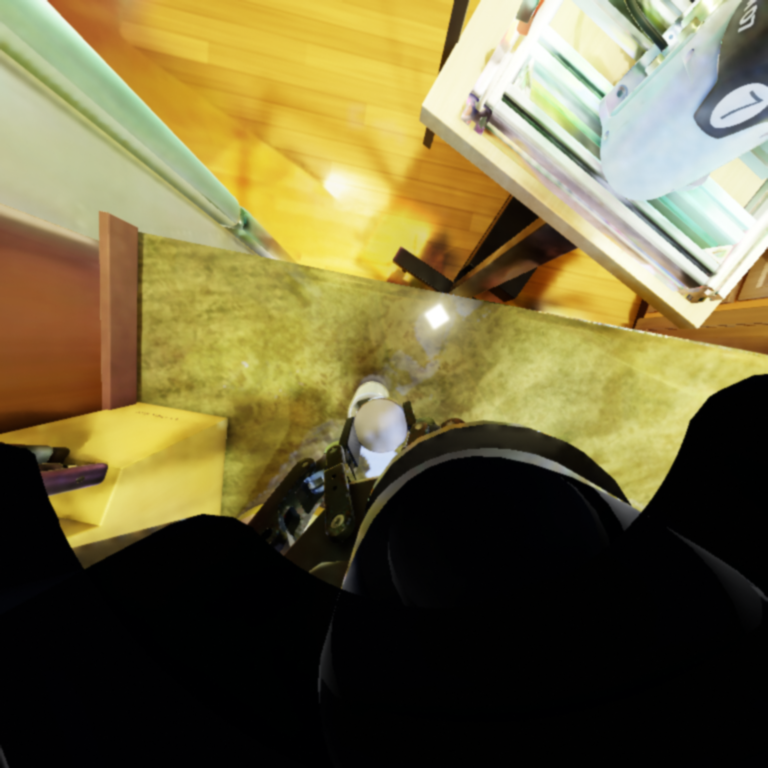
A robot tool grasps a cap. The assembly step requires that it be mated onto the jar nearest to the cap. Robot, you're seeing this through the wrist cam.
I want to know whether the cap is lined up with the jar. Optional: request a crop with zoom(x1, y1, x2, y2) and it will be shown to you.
zoom(310, 350, 420, 460)
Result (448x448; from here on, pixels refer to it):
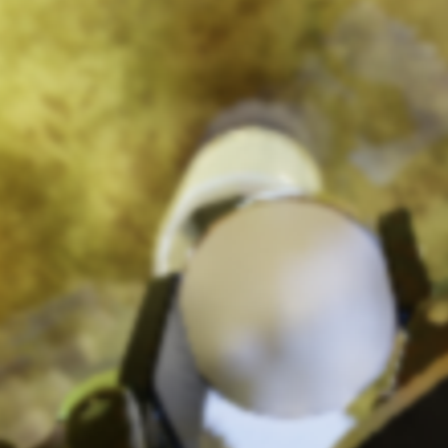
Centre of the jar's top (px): [241, 275]
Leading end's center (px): [295, 296]
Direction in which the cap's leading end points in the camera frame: [0.14, -0.02, 0.99]
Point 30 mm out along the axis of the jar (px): [235, 325]
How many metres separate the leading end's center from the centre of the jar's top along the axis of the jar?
Hard to tell at this size: roughly 0.003 to 0.024 m. A closer look would help.
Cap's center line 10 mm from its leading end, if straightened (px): [296, 312]
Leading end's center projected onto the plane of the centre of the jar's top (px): [294, 276]
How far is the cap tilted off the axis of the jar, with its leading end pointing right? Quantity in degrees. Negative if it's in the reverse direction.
10
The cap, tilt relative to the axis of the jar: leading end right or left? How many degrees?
Right, 10 deg
